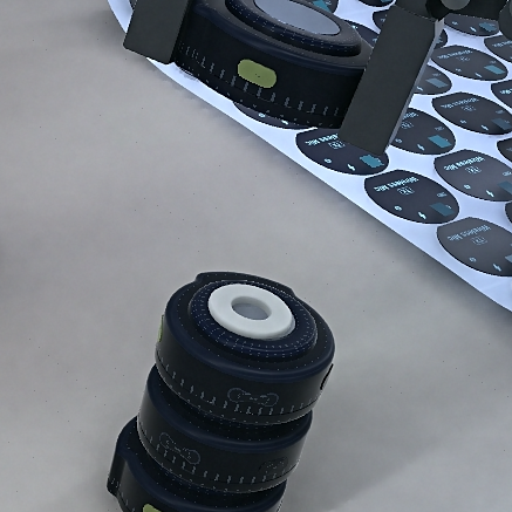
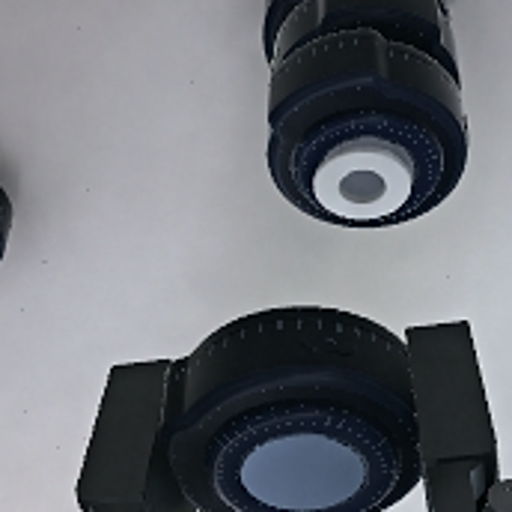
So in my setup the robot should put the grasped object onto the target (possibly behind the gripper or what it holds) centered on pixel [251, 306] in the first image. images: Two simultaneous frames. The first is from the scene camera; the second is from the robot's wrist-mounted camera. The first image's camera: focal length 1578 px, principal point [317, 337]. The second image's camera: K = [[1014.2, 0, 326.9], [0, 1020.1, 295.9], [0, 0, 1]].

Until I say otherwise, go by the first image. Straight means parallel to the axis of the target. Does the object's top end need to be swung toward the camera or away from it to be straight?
The top end needs to be swung toward the camera.
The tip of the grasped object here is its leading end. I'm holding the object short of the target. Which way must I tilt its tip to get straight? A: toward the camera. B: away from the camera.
B
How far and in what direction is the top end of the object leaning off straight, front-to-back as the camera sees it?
7° away from the camera
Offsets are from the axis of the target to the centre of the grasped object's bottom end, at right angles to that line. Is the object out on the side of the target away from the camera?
Yes
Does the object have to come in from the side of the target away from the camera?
Yes
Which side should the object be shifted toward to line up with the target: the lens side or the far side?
the lens side
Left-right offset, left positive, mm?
7.5 mm
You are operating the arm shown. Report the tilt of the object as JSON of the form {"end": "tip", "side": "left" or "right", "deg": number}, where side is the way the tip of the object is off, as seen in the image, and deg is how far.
{"end": "tip", "side": "left", "deg": 4}
